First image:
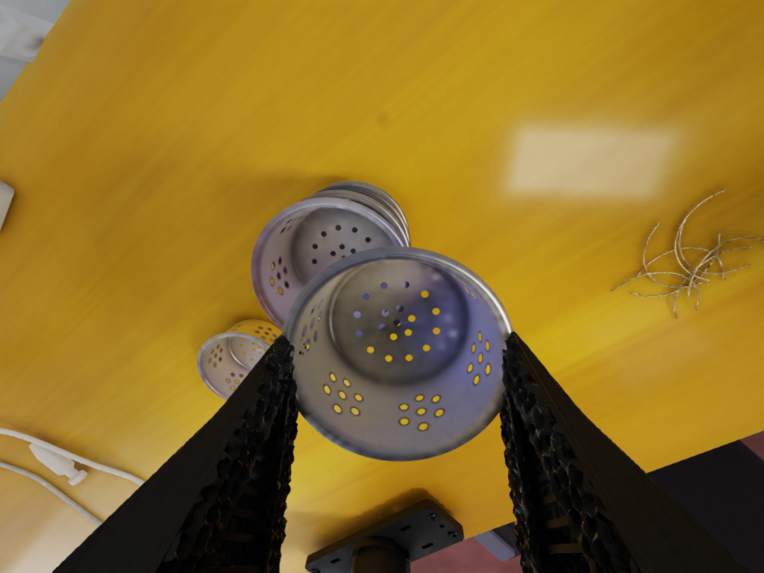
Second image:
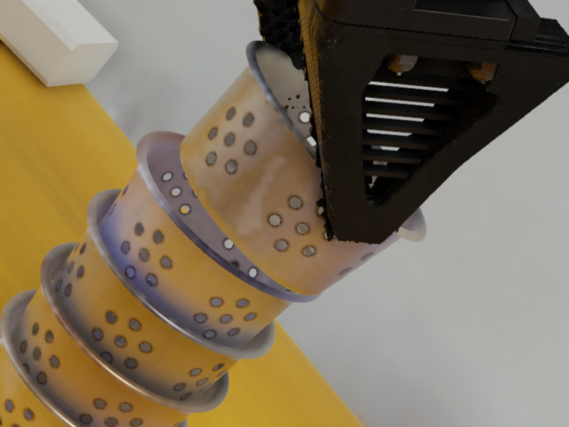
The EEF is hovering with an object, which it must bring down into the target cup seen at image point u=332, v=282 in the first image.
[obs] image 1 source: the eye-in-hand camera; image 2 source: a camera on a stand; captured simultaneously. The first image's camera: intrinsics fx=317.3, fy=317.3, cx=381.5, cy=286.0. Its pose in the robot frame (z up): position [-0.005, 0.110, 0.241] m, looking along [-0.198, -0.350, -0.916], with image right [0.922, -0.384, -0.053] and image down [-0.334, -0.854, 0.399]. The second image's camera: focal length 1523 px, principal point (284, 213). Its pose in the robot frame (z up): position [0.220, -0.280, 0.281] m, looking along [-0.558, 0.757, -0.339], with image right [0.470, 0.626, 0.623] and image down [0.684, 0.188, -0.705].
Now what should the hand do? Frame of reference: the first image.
Tilt the object's rear end 2 degrees to the right and 8 degrees away from the viewer, pivoting on its leading end. Shift the object 31 mm to the left and 5 mm toward the viewer. Then guide it straight in.
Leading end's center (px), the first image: (396, 322)
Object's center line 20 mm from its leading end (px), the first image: (396, 343)
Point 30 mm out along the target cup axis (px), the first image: (316, 314)
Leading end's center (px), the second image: (249, 218)
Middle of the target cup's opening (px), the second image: (235, 212)
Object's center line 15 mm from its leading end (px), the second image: (286, 185)
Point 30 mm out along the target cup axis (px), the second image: (295, 143)
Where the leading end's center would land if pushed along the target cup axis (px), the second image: (220, 251)
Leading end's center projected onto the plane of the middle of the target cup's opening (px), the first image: (397, 307)
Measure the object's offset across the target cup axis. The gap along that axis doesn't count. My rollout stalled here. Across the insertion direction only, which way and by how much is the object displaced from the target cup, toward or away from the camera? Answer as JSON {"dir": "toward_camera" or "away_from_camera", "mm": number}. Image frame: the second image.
{"dir": "toward_camera", "mm": 32}
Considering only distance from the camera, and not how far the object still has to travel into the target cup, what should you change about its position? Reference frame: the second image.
Move it farther from the camera
